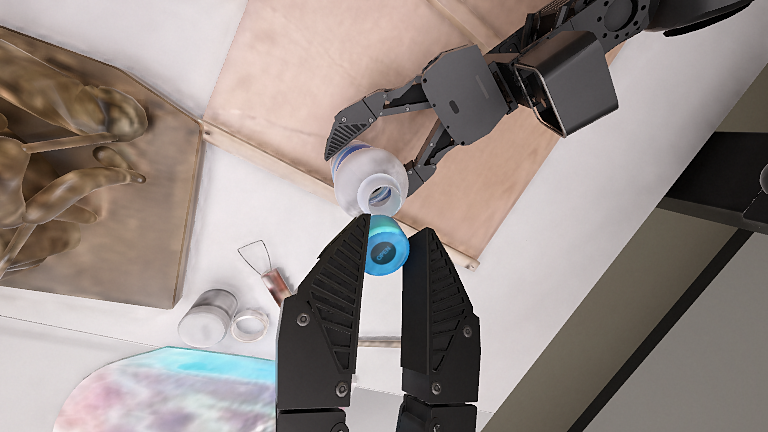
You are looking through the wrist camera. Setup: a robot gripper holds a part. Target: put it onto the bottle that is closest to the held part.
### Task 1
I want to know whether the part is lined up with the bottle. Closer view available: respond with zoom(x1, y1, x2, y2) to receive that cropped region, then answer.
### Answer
zoom(330, 160, 460, 290)
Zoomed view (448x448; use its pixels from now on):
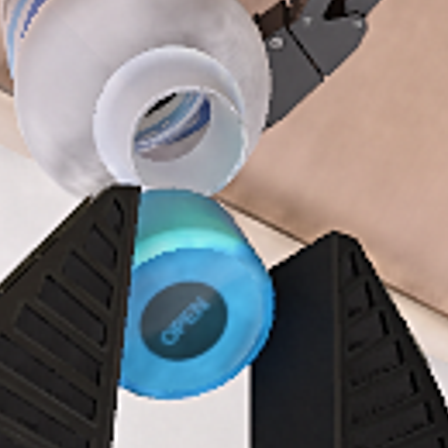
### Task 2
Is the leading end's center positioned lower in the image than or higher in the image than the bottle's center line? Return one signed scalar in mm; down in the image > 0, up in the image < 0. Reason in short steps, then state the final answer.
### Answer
Leading end at [159, 270], bottle at [187, 144]
Gap along the axis ≈ 30.2 mm
Pushed straight on, it lands at [131, 210]
Its miss has a component of 62.1 px down in the image
Scale that way ≈ 4.74 px/mm
Offset = 62.1 / 4.74 = 13.1 mm
=> 13.1
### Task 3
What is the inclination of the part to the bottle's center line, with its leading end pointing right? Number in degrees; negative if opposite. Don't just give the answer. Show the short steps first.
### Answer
Leading end at [159, 270]
10 mm back along its center line: [173, 299]
If it were straight, that would be at [172, 296]
The difference has a component of 1.6 px right
At about 6.15 px/mm, that's 1.6 / 6.15 = 0.3 mm
Its tail end leans asin(0.3 / 10) = 2° that way, so its leading end points left
=> -2
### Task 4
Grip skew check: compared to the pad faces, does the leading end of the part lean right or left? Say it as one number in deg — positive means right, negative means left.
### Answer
-1
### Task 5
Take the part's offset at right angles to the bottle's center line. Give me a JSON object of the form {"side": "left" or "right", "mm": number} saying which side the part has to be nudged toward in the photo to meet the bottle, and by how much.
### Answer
{"side": "right", "mm": 11.7}
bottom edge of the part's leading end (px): [159, 348]
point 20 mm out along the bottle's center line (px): [212, 174]
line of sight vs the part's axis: 30 deg
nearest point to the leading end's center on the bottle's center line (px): [227, 193]
